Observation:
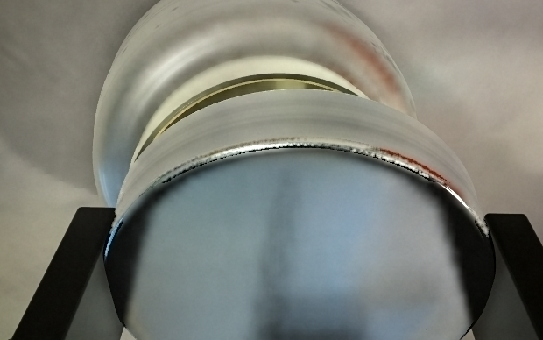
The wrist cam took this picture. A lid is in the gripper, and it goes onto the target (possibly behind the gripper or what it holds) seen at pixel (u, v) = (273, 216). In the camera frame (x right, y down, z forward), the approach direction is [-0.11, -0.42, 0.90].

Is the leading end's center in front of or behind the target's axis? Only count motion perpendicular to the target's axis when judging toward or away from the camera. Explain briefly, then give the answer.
Leading end at (294, 238), target at (273, 216)
Gap along the axis ≈ 12.7 mm
Pushed straight on, it lands at (284, 204)
Its miss has a component of 8.1 px toward the viewer
Scale that way ≈ 4.31 px/mm
Offset = 8.1 / 4.31 = 1.9 mm
Answer: In front
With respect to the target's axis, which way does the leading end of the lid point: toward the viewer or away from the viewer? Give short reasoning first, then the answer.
If it were straight, the lid would be seen about 34° from end-on
It's seen about 46° from end-on
Its back end leans 46 - 34 = 12° away from the viewer, so its leading end points toward the viewer
Answer: Toward
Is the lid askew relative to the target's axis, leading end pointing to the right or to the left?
Right
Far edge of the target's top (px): (303, 326)
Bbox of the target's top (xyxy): [122, 74, 415, 331]
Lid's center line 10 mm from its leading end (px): (296, 282)
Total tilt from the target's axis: 16 degrees
